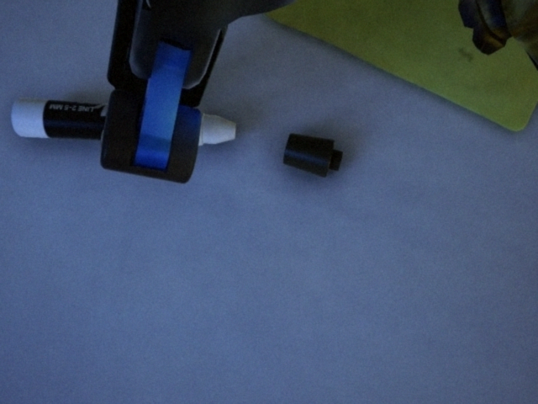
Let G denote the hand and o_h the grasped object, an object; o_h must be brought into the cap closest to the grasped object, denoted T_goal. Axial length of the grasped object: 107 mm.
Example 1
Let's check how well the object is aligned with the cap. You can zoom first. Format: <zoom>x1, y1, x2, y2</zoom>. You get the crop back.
<zoom>170, 80, 300, 210</zoom>
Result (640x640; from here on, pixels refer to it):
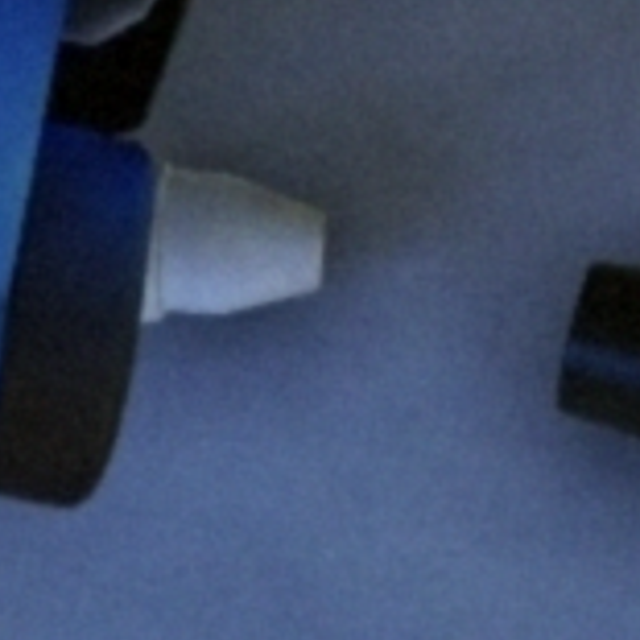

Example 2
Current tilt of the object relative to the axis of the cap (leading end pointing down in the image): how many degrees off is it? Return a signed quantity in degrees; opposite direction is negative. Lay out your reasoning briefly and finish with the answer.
Leading end at (321, 250)
10 mm back along its center line: (224, 244)
If it were straight, that would be at (229, 228)
The difference has a component of 16.4 px down in the image
At about 9.69 px/mm, that's 16.4 / 9.69 = 1.7 mm
Its rear end leans asin(1.7 / 10) = 10° that way, so its leading end points up in the image
Answer: -10

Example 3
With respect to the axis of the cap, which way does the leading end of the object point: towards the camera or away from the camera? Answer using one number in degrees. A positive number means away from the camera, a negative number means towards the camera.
9
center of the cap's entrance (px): (575, 336)
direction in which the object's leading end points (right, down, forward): [1.00, 0.06, 0.04]
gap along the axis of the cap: 28.0 mm
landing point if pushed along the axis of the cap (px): (581, 312)
